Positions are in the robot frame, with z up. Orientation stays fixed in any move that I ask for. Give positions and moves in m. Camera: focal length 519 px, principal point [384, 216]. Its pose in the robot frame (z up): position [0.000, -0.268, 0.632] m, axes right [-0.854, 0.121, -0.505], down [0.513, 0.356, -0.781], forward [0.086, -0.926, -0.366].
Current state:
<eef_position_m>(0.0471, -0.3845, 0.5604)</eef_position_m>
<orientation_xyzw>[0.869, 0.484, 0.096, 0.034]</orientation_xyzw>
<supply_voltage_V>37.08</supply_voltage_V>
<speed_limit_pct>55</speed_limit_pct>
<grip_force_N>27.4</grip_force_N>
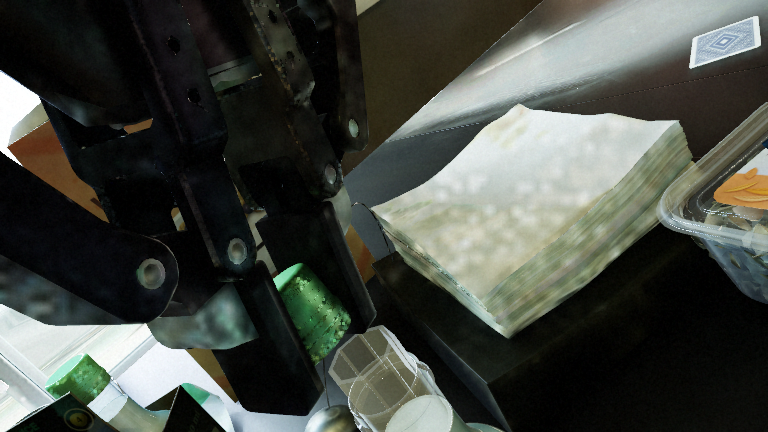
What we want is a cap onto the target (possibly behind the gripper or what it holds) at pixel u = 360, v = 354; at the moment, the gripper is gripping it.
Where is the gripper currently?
(0.0471, -0.3845, 0.5604)
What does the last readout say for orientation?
[0.869, 0.484, 0.096, 0.034]
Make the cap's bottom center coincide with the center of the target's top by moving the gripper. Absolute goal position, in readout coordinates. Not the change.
(0.0383, -0.3849, 0.5515)
